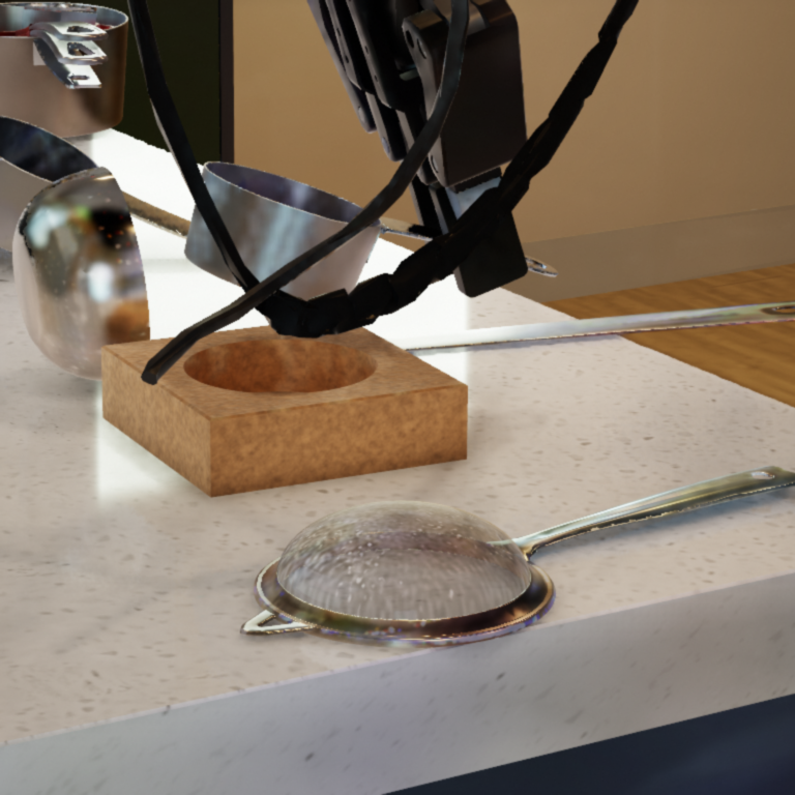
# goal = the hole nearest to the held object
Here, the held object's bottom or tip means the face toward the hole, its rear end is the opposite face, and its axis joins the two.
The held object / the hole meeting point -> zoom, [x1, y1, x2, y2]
[30, 40, 470, 480]
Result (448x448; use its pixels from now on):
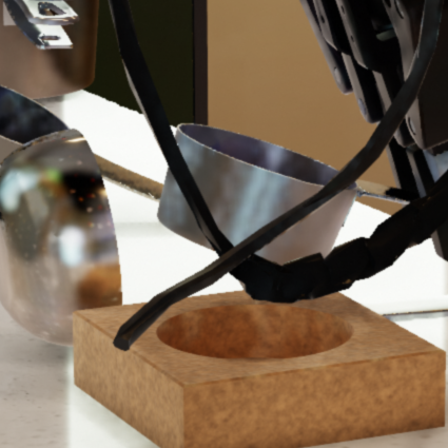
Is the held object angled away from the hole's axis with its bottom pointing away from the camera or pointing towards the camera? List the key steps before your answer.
If it were straight, the held object would be seen about 75° from end-on
It's seen about 80° from end-on
Its rear end leans 80 - 75 = 5° away from the camera, so its bottom points towards the camera
=> Towards
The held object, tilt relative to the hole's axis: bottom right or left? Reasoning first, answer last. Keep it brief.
Bottom at (239, 244)
20 mm back along its center line: (260, 180)
If it were straight, that would be at (238, 178)
The difference has a component of 21.5 px right
At about 3.45 px/mm, that's 21.5 / 3.45 = 6.2 mm
Its rear end leans asin(6.2 / 20) = 18° that way, so its bottom points left
=> Left
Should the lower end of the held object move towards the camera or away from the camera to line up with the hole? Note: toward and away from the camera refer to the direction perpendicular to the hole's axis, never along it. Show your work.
Bottom at (239, 244), hole at (255, 331)
Gap along the axis ≈ 21.5 mm
Pushed straight in, it lands at (239, 315)
Its miss has a component of 15.8 px away from the camera
Scale that way ≈ 0.96 px/mm
Offset = 15.8 / 0.96 = 16.5 mm
=> Towards
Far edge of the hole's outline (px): (255, 304)
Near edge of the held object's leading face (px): (241, 261)
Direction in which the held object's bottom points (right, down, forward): [-0.32, 0.93, 0.19]
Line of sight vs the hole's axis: 74 degrees
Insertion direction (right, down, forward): [-0.01, 0.96, 0.29]
